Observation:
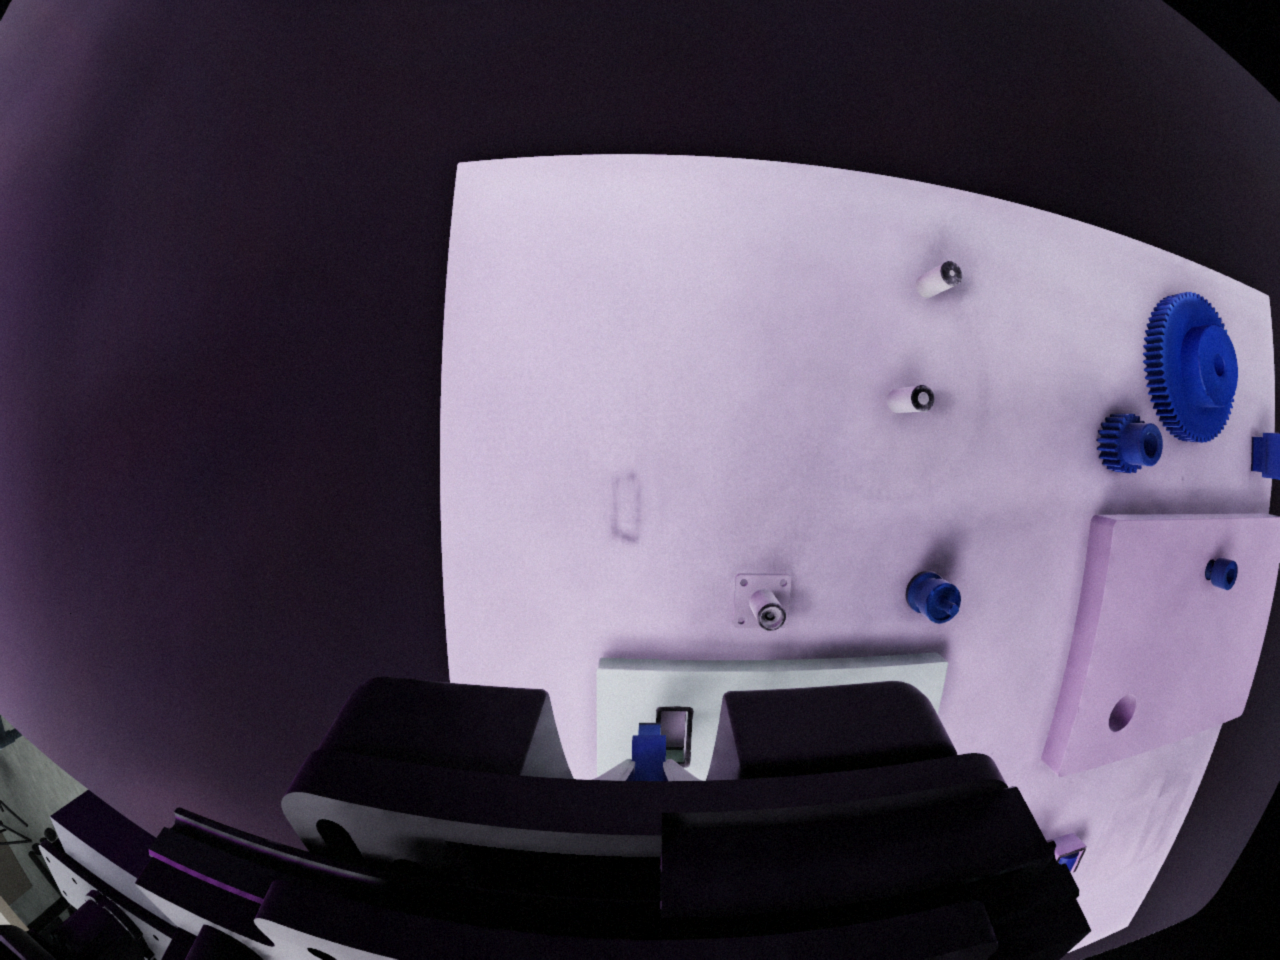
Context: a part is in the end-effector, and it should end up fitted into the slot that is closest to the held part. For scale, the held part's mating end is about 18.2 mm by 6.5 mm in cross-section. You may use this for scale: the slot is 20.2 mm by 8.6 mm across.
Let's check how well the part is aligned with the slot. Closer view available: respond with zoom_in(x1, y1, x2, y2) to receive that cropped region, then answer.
zoom_in(570, 660, 730, 820)
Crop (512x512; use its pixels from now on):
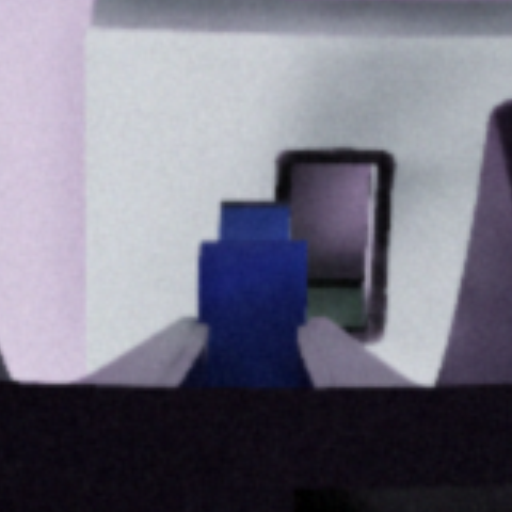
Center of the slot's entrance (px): [330, 249]
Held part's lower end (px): [256, 278]
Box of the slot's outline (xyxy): [283, 162, 379, 332]
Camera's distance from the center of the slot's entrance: 18.9 cm
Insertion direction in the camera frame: [0.02, -0.09, 1.00]
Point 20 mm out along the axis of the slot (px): [336, 359]
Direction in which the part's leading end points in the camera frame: [0.03, -0.16, 0.99]
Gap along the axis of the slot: 9.7 mm
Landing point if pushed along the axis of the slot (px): [257, 228]

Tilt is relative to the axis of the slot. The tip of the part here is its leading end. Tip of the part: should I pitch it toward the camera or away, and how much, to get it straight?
Away, 4°

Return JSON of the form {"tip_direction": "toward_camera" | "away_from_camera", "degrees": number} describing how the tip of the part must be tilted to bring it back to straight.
{"tip_direction": "away_from_camera", "degrees": 4}

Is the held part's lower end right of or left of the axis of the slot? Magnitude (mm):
Left, 7.2 mm

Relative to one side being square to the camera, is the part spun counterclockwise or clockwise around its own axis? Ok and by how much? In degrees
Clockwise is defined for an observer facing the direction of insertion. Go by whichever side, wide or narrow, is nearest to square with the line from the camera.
Counterclockwise, 2°

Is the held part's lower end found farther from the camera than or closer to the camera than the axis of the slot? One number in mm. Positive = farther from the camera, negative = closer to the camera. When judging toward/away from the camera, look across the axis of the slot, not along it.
-2.8
